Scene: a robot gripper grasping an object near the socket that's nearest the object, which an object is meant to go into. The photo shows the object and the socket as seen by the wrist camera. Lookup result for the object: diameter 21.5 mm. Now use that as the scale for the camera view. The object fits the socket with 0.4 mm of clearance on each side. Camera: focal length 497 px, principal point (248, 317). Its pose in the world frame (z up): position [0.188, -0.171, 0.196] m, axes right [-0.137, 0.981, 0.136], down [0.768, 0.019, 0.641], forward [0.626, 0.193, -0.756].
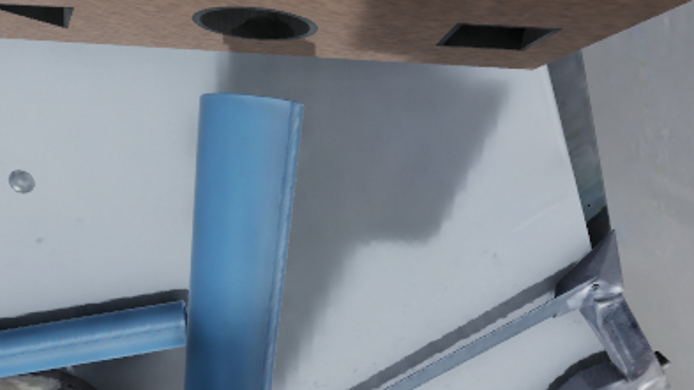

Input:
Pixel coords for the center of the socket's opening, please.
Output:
(255, 25)

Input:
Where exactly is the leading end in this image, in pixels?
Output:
(252, 100)

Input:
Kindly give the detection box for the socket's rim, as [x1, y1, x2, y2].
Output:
[199, 8, 310, 38]

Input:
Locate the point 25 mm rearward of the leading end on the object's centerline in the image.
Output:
(241, 222)

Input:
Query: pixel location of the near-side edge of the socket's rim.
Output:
(256, 9)

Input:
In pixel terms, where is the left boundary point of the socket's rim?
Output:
(199, 20)

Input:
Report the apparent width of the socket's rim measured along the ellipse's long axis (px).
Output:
111

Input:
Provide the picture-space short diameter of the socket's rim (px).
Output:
28

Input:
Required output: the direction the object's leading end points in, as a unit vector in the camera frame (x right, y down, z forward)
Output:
[0.09, -0.95, -0.31]

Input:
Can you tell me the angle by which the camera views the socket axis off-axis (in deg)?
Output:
77

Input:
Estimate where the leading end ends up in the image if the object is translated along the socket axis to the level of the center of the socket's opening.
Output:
(257, 21)

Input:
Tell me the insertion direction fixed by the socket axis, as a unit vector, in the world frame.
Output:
[-0.93, 0.00, -0.37]

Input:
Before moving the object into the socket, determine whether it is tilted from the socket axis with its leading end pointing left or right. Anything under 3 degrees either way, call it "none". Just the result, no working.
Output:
none

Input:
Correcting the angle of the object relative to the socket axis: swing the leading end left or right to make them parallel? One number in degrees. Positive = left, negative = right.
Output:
1

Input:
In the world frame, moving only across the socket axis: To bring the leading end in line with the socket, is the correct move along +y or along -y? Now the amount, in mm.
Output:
0.0 mm

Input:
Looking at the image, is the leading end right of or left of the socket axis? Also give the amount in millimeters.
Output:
0.5 mm right
